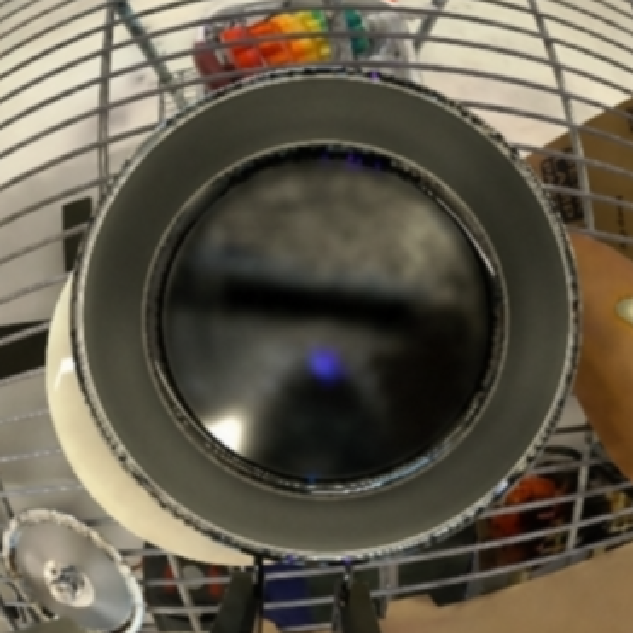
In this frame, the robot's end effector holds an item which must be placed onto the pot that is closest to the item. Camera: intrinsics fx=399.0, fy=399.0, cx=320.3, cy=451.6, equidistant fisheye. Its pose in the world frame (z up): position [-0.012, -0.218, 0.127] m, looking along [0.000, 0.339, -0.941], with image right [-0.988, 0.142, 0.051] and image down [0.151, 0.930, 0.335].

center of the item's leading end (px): [326, 313]
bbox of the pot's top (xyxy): [49, 182, 429, 563]
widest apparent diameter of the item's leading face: 349 px
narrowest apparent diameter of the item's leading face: 339 px
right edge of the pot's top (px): [430, 386]
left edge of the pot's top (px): [50, 398]
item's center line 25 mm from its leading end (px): [329, 296]
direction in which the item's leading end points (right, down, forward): [-0.01, -0.23, 0.97]
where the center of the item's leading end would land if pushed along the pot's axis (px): [324, 313]
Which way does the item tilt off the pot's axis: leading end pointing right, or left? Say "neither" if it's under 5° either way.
neither
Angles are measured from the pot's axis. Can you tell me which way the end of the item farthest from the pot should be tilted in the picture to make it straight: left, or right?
Right
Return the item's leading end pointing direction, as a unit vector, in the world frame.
[-0.03, 0.11, -0.99]
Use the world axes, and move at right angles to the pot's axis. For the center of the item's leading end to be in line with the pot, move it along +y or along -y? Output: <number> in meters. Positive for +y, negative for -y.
0.0149
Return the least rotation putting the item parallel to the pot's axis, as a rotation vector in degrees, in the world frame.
[-7, -2, 0]
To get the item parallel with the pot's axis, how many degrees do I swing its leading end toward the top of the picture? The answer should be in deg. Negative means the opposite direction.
6.2
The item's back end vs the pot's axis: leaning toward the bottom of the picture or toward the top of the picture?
up
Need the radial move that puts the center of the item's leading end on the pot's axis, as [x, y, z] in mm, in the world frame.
[28.6, 14.9, 0.0]
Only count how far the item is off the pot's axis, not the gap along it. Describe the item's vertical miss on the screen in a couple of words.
Too far up
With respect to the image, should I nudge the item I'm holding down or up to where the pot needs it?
down
